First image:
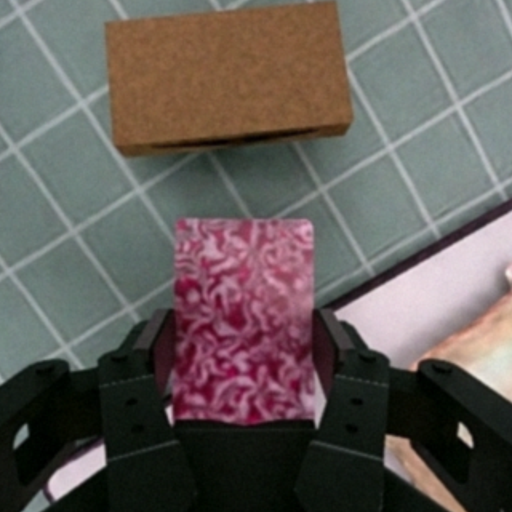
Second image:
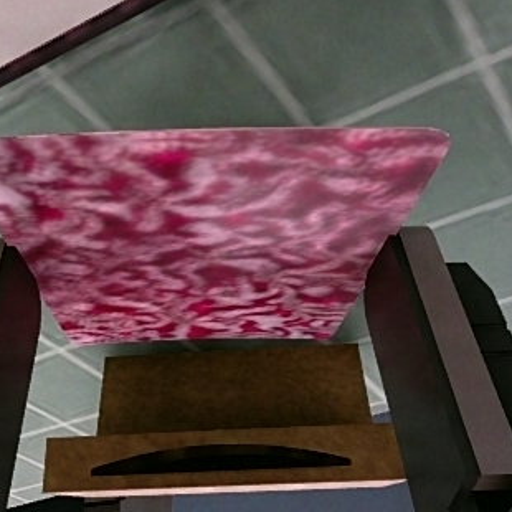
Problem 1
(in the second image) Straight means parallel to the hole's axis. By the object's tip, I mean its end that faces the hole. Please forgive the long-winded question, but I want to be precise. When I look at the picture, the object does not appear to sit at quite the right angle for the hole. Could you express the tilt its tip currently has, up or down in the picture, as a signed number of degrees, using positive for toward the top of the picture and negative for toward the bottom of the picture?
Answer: -2°

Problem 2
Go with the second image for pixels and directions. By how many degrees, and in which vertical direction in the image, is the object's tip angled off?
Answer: 2° down

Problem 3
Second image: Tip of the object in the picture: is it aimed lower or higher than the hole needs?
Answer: lower

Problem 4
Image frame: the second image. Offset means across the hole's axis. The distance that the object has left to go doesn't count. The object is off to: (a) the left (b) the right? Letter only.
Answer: a

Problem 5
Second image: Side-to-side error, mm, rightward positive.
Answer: -1 mm

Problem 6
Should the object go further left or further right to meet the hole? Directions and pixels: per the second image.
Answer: right

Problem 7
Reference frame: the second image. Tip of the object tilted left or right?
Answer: Left

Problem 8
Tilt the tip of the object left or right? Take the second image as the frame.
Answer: Right

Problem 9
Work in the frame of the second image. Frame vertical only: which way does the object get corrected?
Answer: Toward the bottom

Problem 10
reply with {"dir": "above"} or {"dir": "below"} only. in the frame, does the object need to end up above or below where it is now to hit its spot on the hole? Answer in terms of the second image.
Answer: {"dir": "below"}
